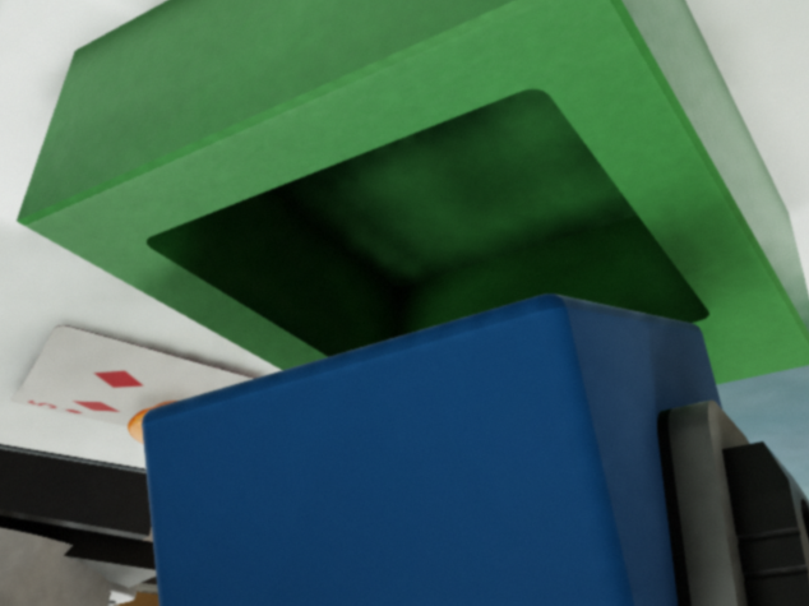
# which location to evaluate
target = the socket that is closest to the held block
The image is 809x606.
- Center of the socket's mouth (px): (446, 282)
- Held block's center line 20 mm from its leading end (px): (473, 497)
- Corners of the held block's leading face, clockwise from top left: (134, 410), (553, 287), (701, 321), (391, 400)
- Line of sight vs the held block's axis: 83 degrees
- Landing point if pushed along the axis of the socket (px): (448, 277)
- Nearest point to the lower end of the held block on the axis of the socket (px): (445, 365)
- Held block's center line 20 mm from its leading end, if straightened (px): (445, 493)
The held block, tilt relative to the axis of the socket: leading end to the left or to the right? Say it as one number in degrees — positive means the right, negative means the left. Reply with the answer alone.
-12
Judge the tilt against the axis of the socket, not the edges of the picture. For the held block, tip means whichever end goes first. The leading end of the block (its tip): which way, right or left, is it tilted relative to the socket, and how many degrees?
Left, 12°
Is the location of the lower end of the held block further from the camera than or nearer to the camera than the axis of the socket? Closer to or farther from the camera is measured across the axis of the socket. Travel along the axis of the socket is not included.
Nearer
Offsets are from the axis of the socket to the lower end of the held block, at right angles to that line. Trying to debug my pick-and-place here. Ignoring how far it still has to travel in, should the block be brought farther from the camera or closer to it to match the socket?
Farther
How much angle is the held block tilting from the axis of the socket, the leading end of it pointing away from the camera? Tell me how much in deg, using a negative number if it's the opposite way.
-18
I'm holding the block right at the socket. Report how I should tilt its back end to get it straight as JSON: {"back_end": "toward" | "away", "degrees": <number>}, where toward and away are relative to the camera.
{"back_end": "toward", "degrees": 18}
